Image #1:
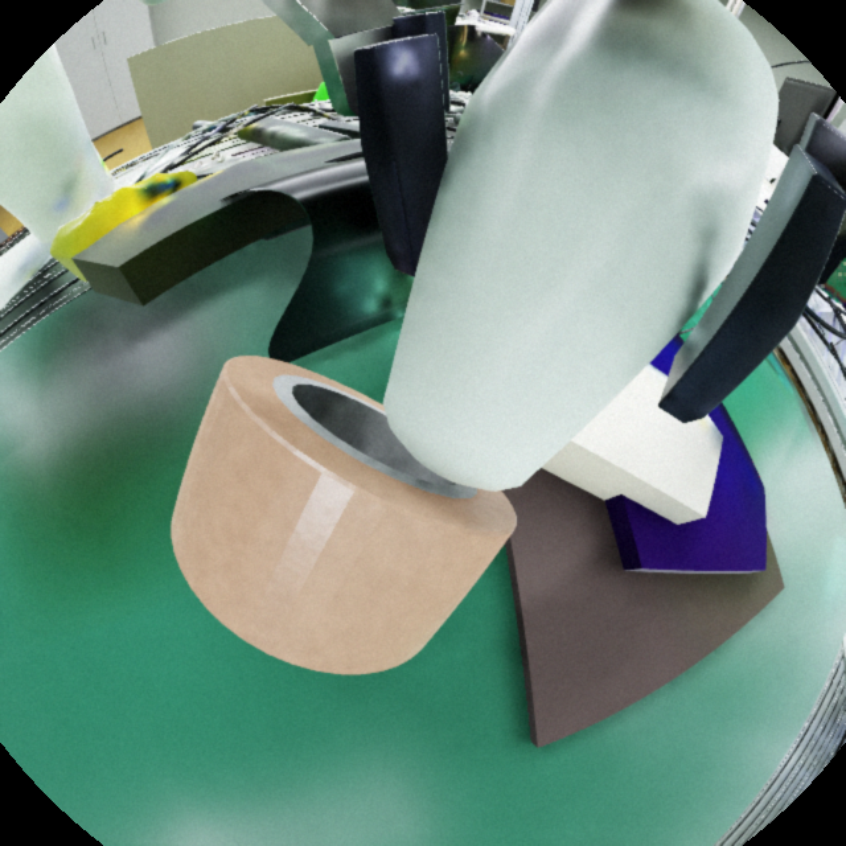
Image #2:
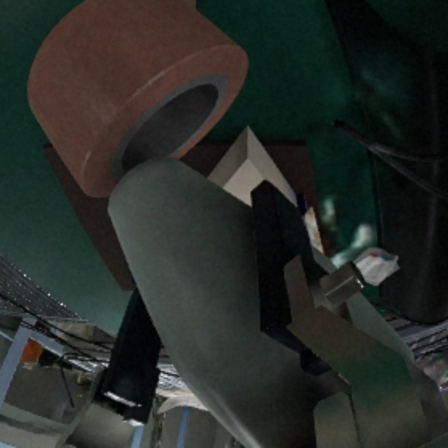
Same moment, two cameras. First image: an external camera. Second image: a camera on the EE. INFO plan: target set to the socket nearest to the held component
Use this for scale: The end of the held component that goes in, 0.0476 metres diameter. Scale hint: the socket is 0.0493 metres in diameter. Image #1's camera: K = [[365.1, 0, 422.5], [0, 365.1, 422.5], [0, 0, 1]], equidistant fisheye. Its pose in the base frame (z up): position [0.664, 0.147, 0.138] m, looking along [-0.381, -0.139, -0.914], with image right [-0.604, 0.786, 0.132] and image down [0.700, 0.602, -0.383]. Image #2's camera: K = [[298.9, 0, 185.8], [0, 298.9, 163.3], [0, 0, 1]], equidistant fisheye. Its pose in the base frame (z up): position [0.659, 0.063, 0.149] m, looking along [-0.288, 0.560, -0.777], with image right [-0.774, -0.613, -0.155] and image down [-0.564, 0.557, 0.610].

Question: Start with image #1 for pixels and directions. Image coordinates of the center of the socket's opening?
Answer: [378, 430]

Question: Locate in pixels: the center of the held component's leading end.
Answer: [435, 468]

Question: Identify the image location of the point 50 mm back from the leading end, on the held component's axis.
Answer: [553, 271]

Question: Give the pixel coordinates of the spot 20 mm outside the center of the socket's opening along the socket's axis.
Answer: [416, 362]

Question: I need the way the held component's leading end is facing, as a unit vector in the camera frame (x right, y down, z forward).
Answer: [-0.51, 0.85, 0.15]

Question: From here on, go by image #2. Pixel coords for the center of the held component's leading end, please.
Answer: [133, 172]

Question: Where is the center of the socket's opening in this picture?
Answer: [172, 130]

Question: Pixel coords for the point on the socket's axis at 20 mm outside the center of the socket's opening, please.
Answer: [205, 167]

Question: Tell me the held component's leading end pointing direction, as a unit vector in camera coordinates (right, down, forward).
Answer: [-0.63, -0.75, 0.22]

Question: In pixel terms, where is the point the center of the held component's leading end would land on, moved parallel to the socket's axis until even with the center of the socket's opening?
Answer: [129, 167]

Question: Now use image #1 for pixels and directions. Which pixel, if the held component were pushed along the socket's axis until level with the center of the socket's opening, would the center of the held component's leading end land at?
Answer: [429, 478]

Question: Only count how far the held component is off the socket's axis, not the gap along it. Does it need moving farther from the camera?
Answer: Yes.

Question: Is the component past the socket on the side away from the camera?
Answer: No

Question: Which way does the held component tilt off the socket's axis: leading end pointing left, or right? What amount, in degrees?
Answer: left, 1°

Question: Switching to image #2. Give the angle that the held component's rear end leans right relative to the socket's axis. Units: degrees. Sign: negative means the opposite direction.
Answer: -1

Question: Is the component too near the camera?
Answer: No

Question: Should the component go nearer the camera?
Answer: Yes
